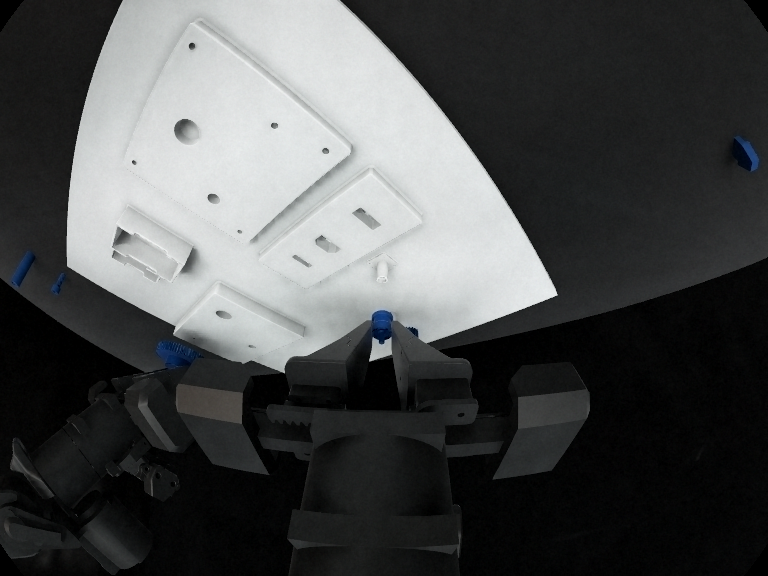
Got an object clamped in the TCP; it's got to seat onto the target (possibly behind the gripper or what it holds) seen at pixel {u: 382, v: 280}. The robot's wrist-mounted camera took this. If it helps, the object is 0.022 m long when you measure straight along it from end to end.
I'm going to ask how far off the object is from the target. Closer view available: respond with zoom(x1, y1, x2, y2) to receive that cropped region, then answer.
zoom(310, 270, 440, 400)
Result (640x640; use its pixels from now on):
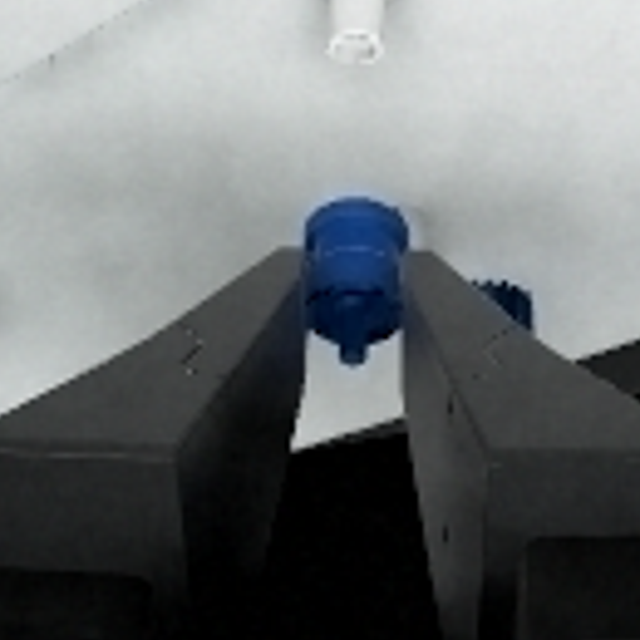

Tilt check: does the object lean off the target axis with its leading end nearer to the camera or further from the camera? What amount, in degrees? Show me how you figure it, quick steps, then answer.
If it were straight, the object would be seen about 60° from end-on
It's seen about 47° from end-on
Its back end leans 60 - 47 = 13° nearer to the camera, so its leading end points further from the camera
Answer: 13° further

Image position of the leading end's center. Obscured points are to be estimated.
(356, 232)

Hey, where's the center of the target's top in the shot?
(355, 50)

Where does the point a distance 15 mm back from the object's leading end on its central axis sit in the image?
(353, 316)

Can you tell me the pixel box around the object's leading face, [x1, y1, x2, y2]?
[303, 195, 409, 267]

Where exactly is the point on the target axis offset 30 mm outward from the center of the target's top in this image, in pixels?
(351, 226)

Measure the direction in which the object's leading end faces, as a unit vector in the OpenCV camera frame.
[0.02, -0.67, 0.74]

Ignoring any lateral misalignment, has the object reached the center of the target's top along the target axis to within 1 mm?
no

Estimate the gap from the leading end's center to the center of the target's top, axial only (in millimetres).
30.9

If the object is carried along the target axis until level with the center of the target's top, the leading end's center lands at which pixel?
(360, 50)

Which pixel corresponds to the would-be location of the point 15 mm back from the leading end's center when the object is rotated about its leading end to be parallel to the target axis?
(354, 330)
